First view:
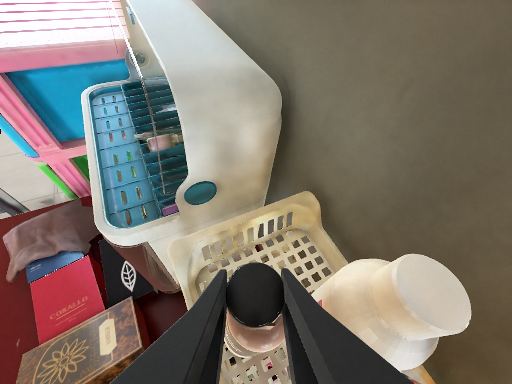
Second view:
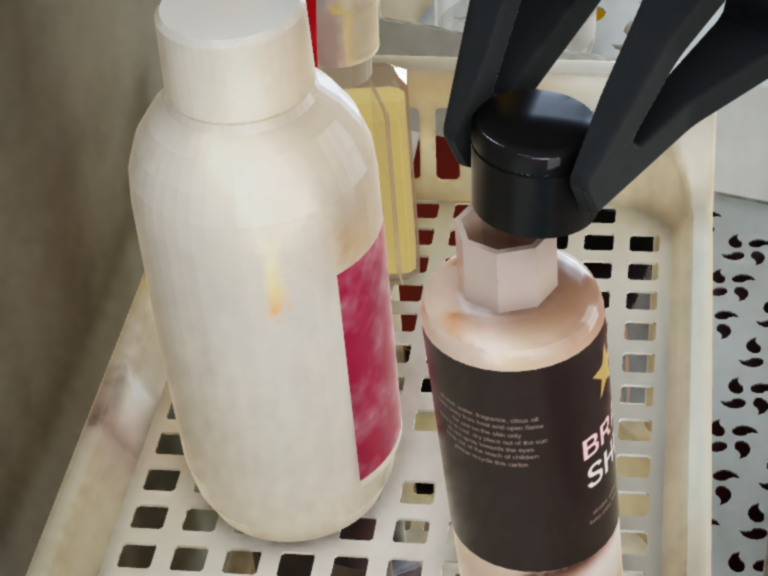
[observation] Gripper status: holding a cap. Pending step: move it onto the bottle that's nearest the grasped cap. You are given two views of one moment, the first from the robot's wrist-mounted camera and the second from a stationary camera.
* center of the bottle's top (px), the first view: [266, 304]
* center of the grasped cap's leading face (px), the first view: [252, 299]
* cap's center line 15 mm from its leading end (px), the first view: [253, 294]
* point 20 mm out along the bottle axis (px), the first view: [271, 295]
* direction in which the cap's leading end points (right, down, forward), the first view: [-0.02, 0.54, 0.84]
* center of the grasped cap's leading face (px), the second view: [534, 201]
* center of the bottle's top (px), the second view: [505, 222]
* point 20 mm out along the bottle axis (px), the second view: [502, 144]
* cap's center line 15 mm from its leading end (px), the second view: [540, 139]
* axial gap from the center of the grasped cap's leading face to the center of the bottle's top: 9 mm
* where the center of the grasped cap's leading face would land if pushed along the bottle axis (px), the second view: [535, 234]
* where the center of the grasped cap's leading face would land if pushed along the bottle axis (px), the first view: [251, 302]

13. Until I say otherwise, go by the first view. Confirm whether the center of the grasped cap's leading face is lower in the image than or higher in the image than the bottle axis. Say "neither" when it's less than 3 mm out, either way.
neither

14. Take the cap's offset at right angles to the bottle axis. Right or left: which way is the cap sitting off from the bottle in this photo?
left

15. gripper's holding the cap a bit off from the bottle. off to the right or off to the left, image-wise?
to the left

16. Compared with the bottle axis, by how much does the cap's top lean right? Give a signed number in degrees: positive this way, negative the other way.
-4

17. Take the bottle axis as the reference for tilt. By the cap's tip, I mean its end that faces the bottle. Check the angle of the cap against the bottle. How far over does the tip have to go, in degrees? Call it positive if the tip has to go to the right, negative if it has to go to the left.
-4°

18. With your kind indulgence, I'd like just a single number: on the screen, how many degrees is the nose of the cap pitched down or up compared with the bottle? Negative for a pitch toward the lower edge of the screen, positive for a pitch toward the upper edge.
+4°

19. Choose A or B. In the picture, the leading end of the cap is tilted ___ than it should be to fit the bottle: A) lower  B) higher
B

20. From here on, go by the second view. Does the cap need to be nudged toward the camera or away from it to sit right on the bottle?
Away from it
